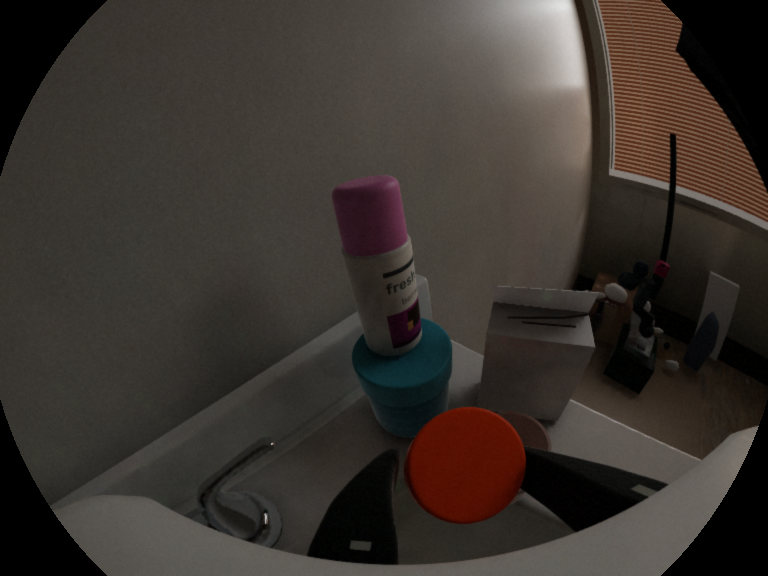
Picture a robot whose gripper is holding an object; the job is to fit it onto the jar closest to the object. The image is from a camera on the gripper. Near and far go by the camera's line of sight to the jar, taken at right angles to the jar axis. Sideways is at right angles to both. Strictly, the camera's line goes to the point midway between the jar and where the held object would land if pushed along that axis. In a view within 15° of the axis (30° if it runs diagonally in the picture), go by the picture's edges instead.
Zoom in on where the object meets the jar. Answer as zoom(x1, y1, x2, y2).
zoom(330, 226, 680, 576)
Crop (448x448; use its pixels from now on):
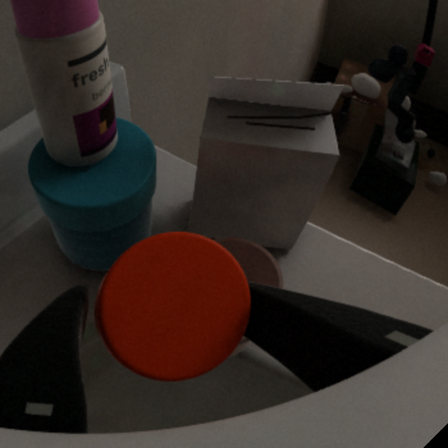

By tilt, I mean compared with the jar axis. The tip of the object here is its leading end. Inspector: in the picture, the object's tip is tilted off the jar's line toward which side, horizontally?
Left

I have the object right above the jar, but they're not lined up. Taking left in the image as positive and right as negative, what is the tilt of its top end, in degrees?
-17°

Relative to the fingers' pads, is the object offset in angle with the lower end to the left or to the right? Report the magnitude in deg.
0 degrees

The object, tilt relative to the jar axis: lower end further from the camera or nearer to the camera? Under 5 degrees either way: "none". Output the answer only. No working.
further

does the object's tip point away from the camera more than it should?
yes

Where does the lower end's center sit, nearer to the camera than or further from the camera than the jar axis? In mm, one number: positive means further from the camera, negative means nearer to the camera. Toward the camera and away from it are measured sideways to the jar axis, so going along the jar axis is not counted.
-27.2

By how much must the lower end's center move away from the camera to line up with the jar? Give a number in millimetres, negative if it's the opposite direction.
27.2

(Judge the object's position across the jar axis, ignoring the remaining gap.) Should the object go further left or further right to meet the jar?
right

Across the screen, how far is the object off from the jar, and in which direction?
22.1 mm to the left
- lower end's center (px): (166, 308)
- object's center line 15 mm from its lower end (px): (177, 305)
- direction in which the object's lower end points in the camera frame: [0.00, 0.64, 0.77]
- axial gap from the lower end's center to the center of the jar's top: 18.6 mm
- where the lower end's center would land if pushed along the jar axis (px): (164, 322)
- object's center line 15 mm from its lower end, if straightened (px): (169, 294)
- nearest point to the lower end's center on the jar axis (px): (240, 265)
